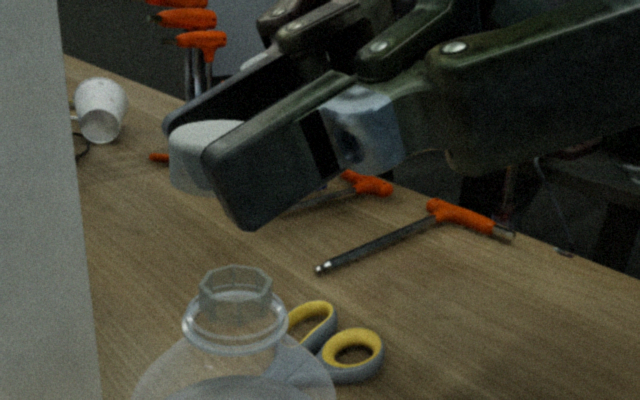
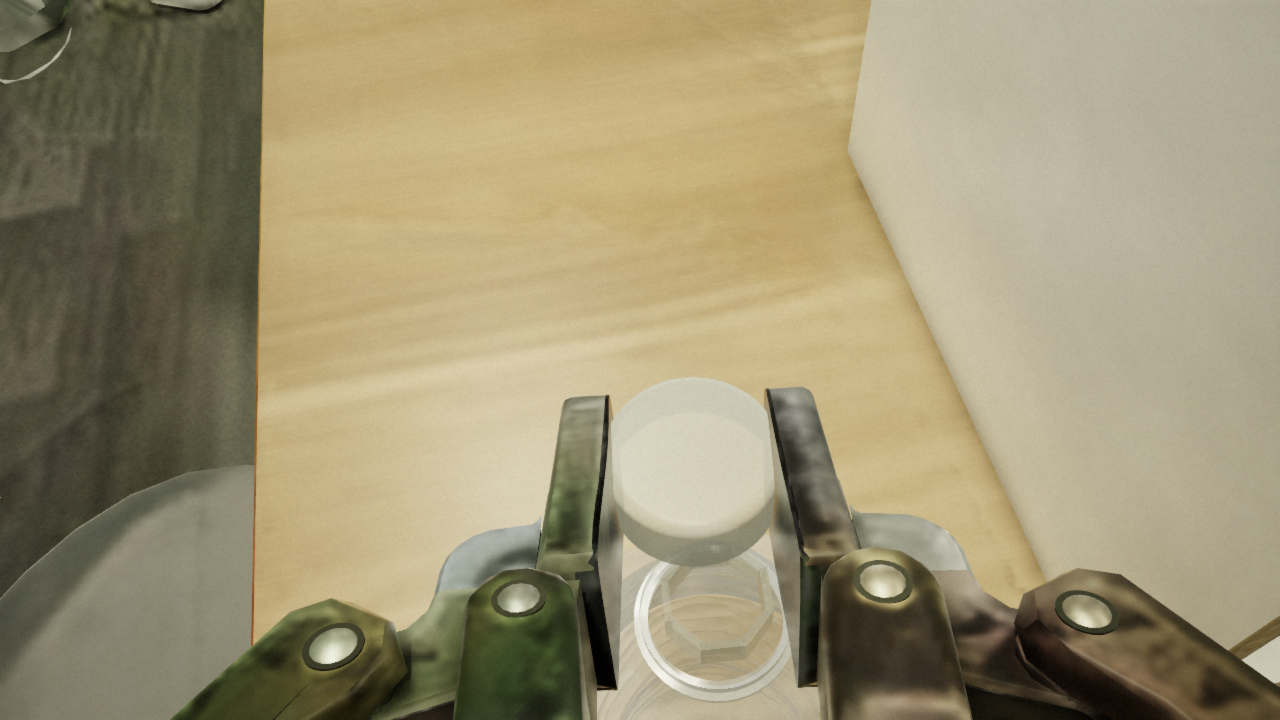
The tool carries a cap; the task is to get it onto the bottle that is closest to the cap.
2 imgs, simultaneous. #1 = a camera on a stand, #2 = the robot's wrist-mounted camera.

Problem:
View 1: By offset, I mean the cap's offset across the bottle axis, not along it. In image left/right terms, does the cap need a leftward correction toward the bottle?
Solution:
No
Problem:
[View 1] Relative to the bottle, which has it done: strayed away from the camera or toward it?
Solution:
toward
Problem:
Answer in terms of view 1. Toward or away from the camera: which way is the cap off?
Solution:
Toward the camera
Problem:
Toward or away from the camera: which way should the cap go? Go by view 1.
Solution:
Away from the camera
